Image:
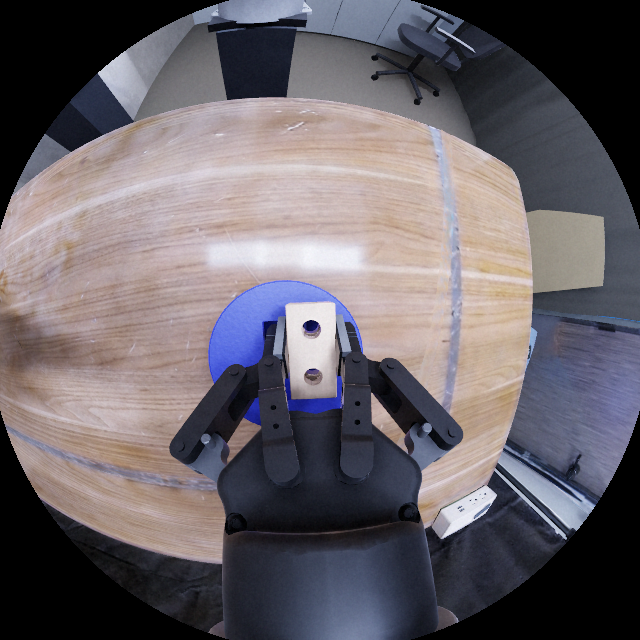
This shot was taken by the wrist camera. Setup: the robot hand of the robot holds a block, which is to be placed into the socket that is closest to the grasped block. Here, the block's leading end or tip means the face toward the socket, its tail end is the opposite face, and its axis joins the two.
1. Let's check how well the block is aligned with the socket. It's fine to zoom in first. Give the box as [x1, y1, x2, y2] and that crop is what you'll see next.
[210, 260, 400, 450]
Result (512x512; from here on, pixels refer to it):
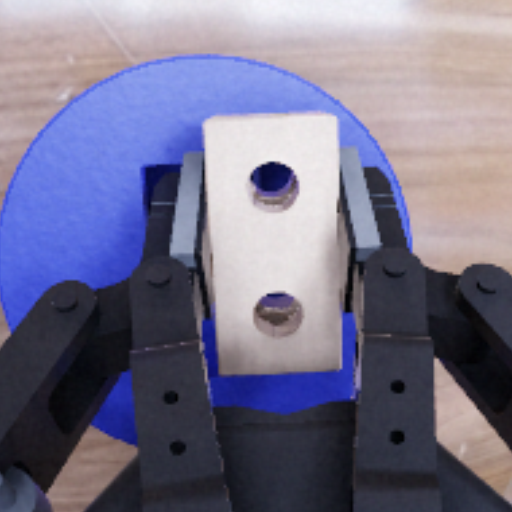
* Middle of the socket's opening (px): [207, 275]
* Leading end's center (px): [272, 225]
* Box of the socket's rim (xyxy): [140, 158, 270, 381]
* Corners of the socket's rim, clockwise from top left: [140, 165], [258, 158], [270, 371], [161, 381]

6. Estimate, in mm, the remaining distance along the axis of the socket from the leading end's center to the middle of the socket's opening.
Can't tell exactly at this size: roughly 0 to 15 mm. A closer look would settle it.
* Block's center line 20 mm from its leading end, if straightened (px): [284, 242]
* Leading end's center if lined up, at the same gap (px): [208, 278]
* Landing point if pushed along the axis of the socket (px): [270, 222]

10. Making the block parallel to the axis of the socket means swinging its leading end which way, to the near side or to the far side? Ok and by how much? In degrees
3 degrees to the near side

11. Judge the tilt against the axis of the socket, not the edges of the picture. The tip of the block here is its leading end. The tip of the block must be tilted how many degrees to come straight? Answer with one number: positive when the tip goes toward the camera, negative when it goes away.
+3°

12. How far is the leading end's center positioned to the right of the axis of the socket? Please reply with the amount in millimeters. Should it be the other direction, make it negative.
21.8

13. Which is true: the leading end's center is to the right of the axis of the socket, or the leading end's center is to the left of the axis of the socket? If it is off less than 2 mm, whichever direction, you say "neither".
Right

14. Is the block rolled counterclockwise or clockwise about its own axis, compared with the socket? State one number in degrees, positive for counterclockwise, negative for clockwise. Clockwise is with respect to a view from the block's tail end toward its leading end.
-1

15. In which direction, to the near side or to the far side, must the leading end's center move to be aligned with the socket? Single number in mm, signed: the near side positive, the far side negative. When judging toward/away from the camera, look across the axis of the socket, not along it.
-7.5

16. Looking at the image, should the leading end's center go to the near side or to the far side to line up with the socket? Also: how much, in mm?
7.5 mm to the far side

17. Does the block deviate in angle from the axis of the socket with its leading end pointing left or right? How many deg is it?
7 degrees right

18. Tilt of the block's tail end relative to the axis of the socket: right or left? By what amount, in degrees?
7 degrees left
